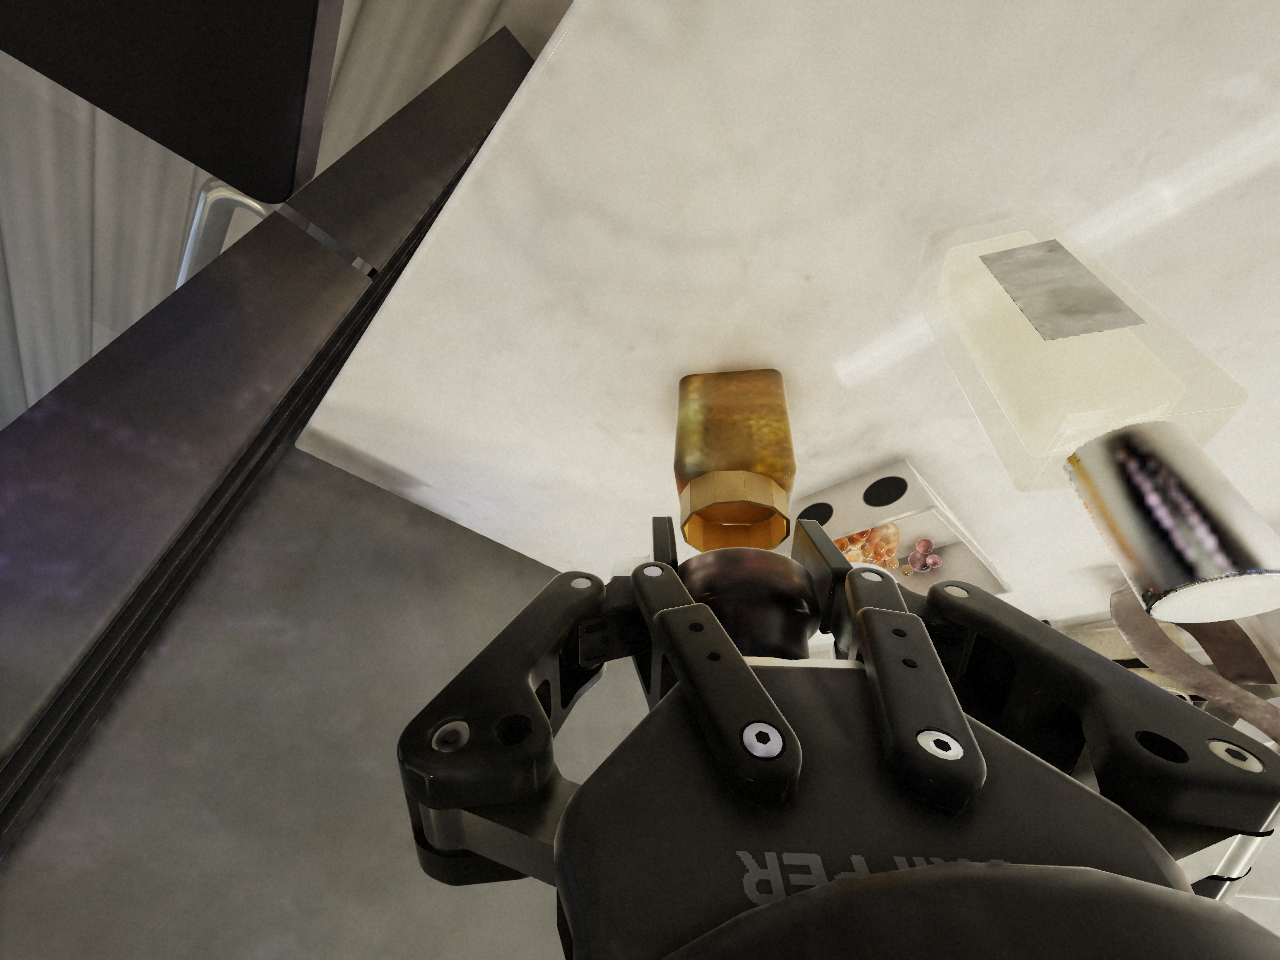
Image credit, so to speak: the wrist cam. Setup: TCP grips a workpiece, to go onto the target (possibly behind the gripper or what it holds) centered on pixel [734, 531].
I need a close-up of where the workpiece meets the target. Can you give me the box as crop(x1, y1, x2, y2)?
crop(620, 410, 930, 720)
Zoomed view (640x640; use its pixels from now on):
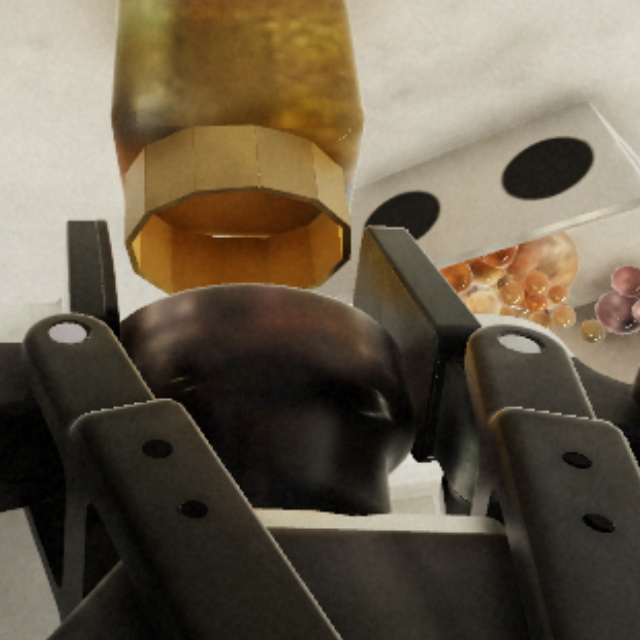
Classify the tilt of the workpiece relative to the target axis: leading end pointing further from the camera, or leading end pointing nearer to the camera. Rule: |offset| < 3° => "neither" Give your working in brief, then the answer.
If it were straight, the workpiece would be seen about 65° from end-on
It's seen about 57° from end-on
Its back end leans 65 - 57 = 8° nearer to the camera, so its leading end points further from the camera
=> Further
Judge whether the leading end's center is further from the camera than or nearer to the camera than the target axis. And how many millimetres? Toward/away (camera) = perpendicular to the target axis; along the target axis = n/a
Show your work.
Leading end at (245, 360), target at (237, 250)
Gap along the axis ≈ 22.0 mm
Pushed straight on, it lands at (237, 241)
Its miss has a component of 9.2 px nearer to the camera
Scale that way ≈ 3.09 px/mm
Offset = 9.2 / 3.09 = 3.0 mm
=> Nearer, 3.0 mm
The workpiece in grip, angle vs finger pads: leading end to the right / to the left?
Right
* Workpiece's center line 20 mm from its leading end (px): (253, 480)
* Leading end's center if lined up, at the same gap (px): (244, 368)
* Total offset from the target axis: 3.0 mm
